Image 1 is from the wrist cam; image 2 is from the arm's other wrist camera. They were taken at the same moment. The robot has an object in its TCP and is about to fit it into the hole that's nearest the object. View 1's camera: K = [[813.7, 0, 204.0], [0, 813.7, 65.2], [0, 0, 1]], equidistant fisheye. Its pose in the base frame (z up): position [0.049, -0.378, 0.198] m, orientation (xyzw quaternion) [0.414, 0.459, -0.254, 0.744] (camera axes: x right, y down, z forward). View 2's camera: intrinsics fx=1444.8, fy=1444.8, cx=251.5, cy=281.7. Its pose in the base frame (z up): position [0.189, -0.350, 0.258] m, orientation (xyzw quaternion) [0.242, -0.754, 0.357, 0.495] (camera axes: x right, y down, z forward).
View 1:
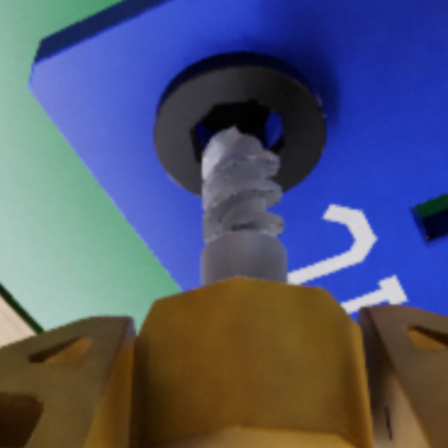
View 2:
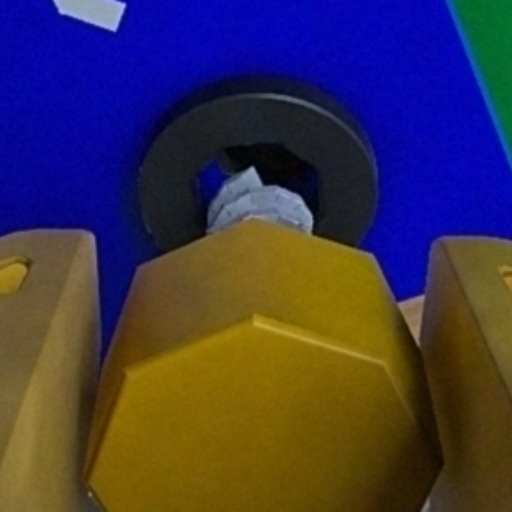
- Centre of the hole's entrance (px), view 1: [239, 140]
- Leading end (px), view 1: [239, 147]
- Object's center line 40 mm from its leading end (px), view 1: [249, 427]
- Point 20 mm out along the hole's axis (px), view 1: [246, 241]
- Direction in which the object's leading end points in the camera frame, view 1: [0.00, -0.68, 0.73]
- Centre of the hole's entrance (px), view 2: [258, 198]
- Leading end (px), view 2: [259, 212]
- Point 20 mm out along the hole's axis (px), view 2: [256, 329]
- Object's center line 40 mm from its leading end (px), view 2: [262, 439]
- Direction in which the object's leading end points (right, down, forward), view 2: [0.00, -0.46, 0.89]
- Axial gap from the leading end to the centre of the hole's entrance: 0.002 m
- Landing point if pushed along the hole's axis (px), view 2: [259, 200]
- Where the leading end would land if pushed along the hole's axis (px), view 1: [239, 138]
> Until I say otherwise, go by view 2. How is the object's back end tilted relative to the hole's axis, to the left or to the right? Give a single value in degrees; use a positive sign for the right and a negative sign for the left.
1
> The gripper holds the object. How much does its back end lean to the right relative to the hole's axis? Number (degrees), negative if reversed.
1
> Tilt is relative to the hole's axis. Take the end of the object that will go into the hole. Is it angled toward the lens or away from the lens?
Away from the lens
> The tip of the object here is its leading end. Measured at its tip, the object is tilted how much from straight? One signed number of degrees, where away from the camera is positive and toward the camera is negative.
+11°
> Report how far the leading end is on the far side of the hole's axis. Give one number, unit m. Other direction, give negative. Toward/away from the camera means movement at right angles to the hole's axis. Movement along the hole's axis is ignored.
0.000
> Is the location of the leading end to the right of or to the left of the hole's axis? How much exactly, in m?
0.000 m
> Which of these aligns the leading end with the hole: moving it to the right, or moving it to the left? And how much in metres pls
0.000 m
